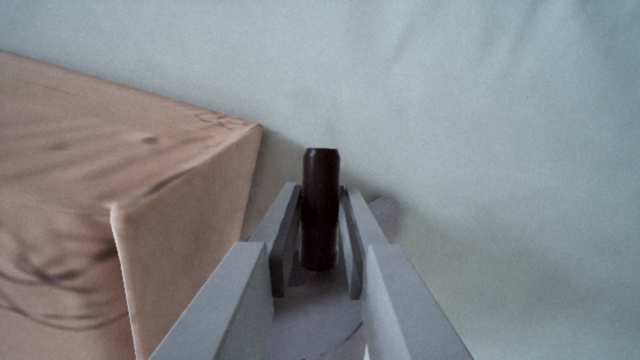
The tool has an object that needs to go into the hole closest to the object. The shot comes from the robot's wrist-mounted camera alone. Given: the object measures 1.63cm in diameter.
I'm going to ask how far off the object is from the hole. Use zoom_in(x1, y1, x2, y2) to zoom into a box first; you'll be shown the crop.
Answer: zoom_in(210, 120, 450, 360)
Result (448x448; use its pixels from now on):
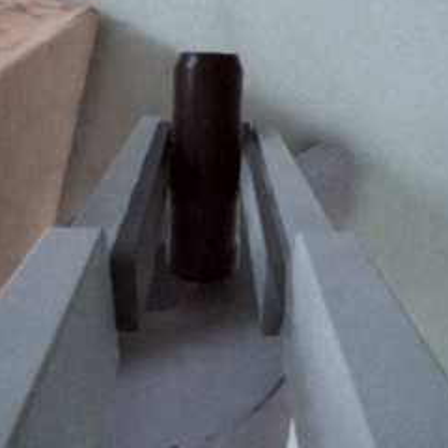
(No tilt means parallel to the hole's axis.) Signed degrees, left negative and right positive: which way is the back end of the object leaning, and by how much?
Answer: +2°
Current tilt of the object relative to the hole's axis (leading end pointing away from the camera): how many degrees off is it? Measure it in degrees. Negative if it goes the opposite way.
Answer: -12
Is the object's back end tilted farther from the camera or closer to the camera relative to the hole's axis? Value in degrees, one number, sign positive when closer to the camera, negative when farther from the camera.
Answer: -12
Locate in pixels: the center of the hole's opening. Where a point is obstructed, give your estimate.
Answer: [158, 273]
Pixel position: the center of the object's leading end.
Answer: [202, 260]
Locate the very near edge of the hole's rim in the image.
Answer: [157, 312]
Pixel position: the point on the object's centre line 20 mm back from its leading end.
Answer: [205, 177]
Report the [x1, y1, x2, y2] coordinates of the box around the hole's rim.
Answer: [114, 243, 201, 311]
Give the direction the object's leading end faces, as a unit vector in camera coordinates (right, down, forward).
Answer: [-0.03, 0.98, 0.18]
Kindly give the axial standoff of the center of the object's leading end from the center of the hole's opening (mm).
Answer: 3.9
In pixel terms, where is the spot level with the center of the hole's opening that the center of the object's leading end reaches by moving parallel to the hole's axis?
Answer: [202, 273]
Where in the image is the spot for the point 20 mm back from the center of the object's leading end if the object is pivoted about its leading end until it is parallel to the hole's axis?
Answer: [203, 186]
